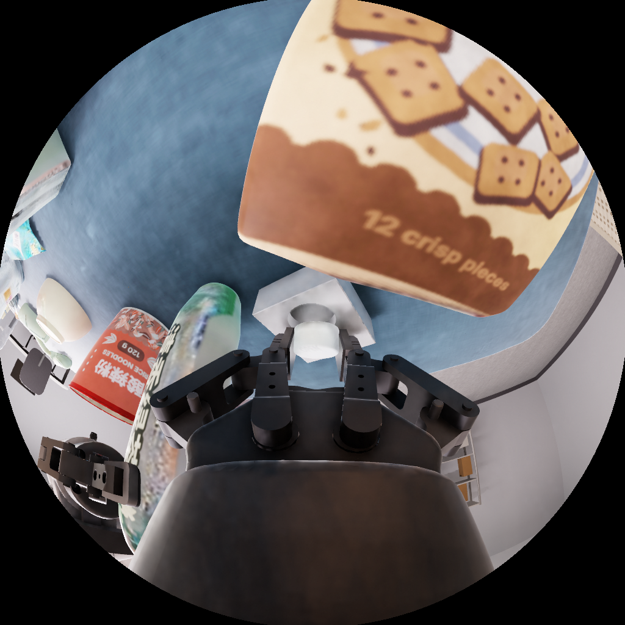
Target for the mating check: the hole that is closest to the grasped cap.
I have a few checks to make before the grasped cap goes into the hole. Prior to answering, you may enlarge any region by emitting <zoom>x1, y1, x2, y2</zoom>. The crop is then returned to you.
<zoom>270, 290, 370, 390</zoom>
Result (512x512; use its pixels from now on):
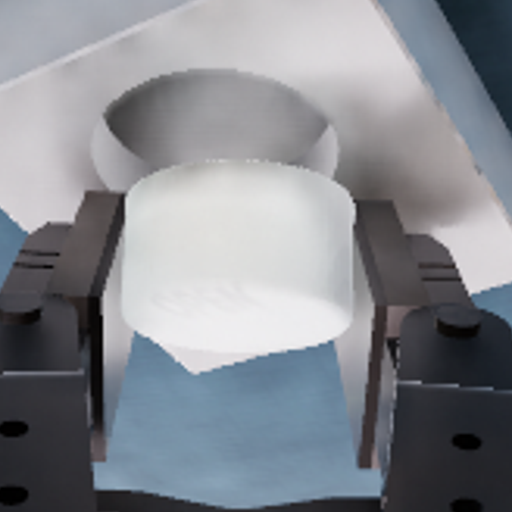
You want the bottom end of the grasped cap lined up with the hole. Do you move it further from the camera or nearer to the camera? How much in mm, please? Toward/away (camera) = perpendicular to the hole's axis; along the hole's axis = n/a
nearer, 3 mm
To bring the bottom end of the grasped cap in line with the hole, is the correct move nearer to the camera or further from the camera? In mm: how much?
nearer, 3 mm
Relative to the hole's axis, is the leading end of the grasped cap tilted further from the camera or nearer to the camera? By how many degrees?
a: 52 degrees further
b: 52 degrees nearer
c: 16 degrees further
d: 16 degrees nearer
d
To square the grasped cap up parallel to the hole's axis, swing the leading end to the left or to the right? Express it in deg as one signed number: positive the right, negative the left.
-1
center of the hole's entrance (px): (214,156)
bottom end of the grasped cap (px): (239,206)
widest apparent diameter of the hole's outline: 246 px
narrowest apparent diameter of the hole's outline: 161 px
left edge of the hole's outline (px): (91,153)
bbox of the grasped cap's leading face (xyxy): [126, 158, 353, 246]
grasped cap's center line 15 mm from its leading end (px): (237,314)
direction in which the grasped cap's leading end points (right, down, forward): [0.03, -0.89, 0.45]
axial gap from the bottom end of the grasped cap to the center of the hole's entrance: 6 mm
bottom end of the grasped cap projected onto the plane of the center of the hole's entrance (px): (240,171)
